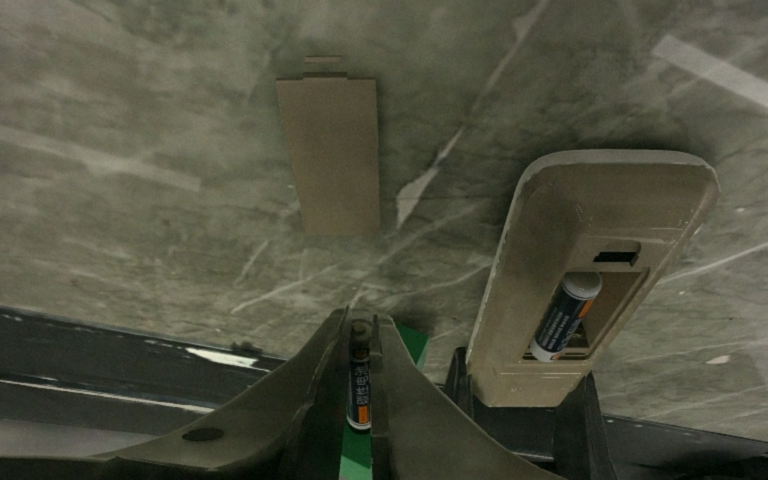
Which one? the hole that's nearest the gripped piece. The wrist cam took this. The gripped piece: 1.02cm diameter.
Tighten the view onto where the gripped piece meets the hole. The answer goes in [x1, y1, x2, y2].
[290, 340, 430, 480]
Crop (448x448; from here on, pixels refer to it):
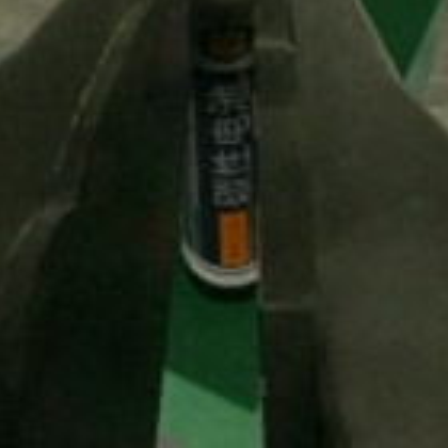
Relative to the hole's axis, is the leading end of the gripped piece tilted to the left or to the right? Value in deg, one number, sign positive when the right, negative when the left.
0
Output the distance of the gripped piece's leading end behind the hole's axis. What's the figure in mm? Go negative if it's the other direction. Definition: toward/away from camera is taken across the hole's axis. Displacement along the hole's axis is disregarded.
-0.4
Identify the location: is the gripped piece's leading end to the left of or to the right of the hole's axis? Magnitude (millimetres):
0.0 mm
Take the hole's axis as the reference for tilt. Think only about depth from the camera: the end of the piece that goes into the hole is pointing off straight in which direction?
Toward the camera
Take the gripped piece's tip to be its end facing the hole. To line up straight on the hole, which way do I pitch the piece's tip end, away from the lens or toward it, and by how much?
Away from the lens, 12°
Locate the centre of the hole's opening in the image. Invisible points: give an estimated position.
(232, 251)
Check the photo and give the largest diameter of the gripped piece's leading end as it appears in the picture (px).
98
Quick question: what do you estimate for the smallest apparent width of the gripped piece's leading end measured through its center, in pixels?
87
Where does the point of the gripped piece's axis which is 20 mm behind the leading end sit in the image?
(227, 126)
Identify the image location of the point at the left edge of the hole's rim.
(180, 254)
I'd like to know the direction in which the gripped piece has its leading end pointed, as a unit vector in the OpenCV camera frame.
[-0.01, 0.79, 0.62]
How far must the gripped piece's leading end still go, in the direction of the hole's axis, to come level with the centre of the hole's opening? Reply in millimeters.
3.2 mm
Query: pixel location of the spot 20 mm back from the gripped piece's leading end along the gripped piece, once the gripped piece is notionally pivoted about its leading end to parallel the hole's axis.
(229, 167)
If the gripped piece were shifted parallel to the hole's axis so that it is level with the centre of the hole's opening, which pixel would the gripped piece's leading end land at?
(232, 255)
